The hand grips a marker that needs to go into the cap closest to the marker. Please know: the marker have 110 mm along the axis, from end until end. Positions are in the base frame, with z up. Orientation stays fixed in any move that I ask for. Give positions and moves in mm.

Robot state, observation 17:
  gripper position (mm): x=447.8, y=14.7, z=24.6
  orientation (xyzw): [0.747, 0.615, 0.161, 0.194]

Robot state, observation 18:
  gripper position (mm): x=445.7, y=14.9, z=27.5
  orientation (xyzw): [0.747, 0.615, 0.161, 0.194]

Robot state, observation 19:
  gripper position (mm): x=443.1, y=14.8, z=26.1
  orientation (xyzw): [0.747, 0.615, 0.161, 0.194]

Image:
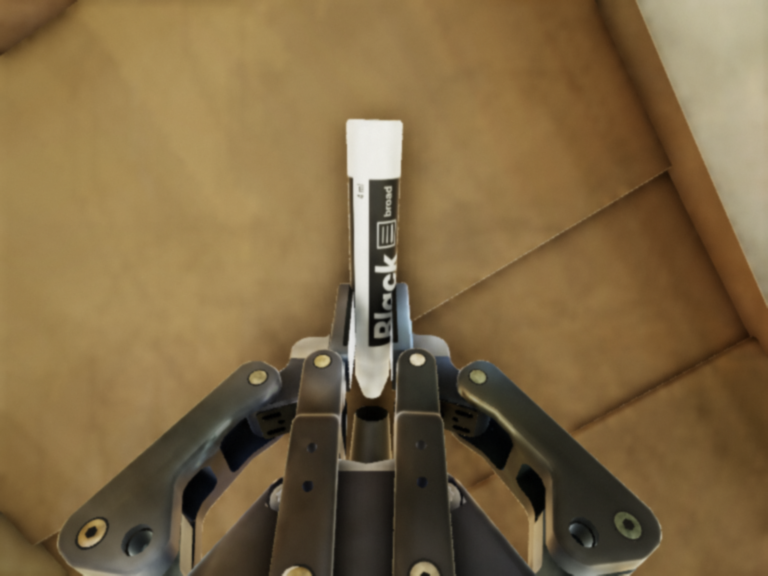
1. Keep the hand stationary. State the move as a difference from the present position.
x=0.0, y=0.0, z=0.0

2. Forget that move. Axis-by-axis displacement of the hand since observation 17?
x=-4.7, y=0.1, z=1.5

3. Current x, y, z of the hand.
x=443.1, y=14.8, z=26.1
